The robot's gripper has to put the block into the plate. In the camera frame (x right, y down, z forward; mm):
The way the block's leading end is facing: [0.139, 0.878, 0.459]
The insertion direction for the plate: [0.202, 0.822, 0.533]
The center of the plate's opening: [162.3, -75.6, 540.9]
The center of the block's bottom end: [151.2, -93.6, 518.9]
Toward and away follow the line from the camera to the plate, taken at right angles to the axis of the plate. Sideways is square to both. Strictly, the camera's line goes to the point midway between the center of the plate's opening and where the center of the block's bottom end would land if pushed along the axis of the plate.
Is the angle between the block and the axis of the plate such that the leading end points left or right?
Left
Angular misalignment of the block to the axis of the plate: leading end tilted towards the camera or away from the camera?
Towards
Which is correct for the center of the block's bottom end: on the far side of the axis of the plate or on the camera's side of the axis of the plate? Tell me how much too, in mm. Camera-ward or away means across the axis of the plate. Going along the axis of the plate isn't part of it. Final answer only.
Camera's side, 9.6 mm
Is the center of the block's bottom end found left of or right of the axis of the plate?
Left
